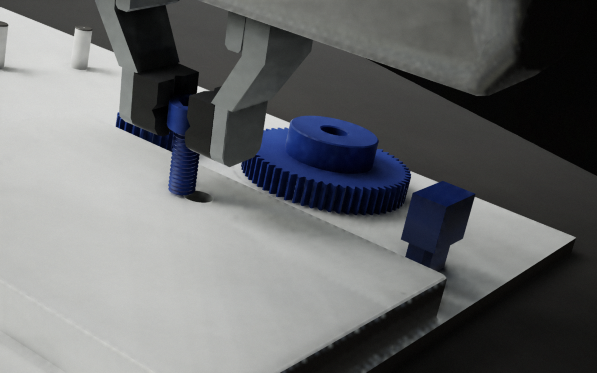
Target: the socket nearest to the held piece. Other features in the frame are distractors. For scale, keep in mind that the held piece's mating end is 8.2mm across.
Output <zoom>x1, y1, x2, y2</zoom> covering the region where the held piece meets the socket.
<zoom>130, 110, 240, 220</zoom>
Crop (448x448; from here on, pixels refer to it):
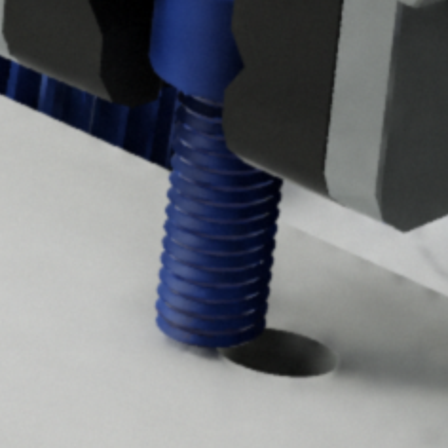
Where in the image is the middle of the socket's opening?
[276, 350]
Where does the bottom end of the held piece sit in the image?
[209, 323]
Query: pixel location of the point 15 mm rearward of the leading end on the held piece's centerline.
[230, 138]
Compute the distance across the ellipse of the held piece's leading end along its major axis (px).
113 px
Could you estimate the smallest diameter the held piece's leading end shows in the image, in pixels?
49 px
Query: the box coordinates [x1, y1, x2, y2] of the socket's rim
[216, 326, 337, 375]
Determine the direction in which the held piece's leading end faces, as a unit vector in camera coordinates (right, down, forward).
[-0.15, 0.89, 0.43]
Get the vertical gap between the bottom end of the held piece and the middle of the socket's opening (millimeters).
1.1 mm
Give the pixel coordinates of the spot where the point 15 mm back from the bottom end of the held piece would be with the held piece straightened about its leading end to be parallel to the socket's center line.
[242, 133]
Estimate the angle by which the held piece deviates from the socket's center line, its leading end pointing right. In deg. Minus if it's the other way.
2.9
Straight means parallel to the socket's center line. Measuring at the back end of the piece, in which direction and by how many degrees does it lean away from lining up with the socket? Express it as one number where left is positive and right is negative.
+2.9°
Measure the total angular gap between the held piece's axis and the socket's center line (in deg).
5.9 degrees
